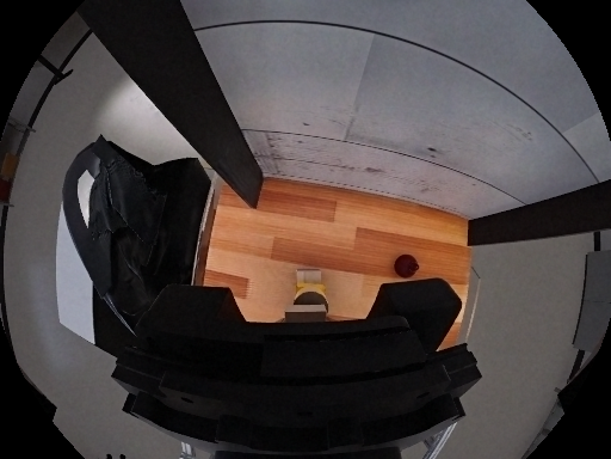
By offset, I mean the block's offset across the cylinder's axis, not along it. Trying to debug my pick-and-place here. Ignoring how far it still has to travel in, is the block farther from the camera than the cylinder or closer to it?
Farther
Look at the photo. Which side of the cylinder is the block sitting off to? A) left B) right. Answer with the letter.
A
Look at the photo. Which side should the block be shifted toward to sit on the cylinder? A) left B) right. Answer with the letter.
B
